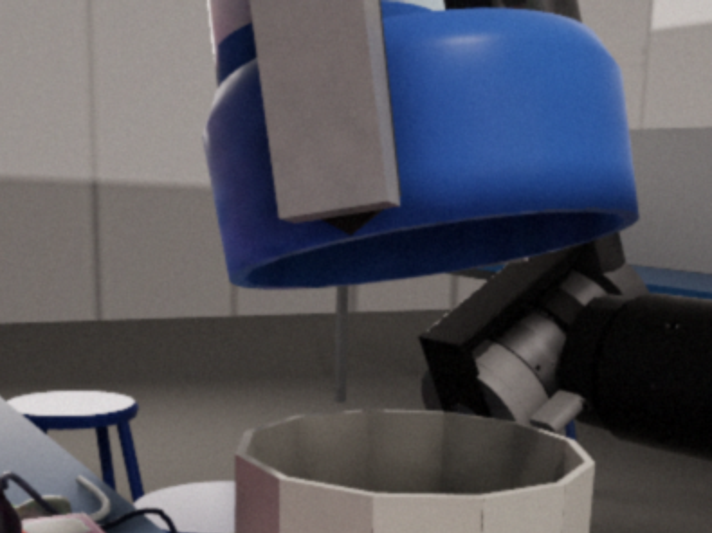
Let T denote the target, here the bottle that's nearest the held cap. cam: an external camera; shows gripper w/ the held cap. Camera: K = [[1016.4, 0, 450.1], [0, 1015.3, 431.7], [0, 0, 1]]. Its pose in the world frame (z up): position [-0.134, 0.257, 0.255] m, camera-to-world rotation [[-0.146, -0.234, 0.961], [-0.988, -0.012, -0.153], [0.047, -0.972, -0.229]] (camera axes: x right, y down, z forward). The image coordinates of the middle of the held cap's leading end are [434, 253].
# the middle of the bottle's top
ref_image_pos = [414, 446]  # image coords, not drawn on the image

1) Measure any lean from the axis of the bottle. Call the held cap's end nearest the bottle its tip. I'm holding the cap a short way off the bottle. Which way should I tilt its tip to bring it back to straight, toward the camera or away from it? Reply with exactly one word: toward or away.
away
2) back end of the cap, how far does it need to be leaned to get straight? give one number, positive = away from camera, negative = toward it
-10°
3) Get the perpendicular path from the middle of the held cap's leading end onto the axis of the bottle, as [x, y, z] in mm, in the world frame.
[-1.3, 1.9, 0.0]
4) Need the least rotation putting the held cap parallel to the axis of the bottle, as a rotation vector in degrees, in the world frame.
[10, -12, 0]
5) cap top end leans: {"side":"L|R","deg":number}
{"side":"L","deg":11}
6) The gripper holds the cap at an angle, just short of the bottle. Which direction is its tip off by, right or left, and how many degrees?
Right, 11 degrees
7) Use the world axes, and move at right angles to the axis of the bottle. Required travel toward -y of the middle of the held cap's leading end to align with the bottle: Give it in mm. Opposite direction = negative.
-1.9
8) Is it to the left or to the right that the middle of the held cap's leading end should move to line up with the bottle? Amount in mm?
1.8 mm left
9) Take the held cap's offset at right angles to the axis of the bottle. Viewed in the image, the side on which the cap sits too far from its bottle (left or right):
Right
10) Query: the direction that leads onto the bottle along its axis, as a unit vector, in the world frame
[0.00, 0.00, -1.00]
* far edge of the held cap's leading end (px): [438, 274]
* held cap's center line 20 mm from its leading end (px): [413, 117]
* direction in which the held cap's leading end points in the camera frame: [0.15, 0.99, 0.05]
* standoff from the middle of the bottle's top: 29.0 mm
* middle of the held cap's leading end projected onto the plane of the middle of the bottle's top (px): [426, 444]
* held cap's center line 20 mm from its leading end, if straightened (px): [440, 112]
